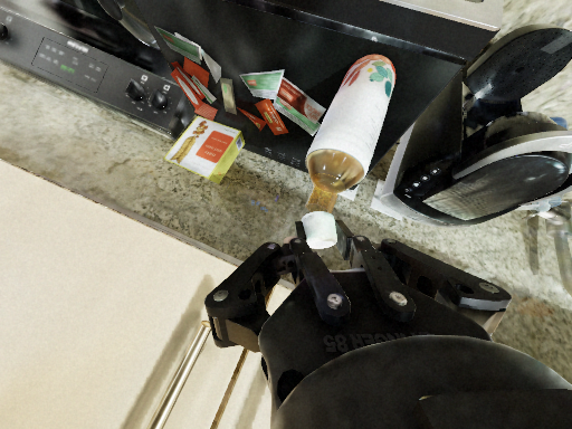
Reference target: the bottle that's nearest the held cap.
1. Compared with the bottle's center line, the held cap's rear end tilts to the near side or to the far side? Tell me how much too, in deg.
near side, 12 deg
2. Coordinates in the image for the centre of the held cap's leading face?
[317, 219]
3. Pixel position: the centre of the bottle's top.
[317, 210]
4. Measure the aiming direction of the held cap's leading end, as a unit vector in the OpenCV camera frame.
[0.02, -0.85, 0.52]
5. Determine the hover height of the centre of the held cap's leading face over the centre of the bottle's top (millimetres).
8.7 mm
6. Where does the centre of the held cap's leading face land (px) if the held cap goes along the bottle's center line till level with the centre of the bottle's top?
[320, 212]
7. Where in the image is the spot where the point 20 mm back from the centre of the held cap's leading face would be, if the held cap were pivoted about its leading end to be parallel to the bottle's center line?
[310, 238]
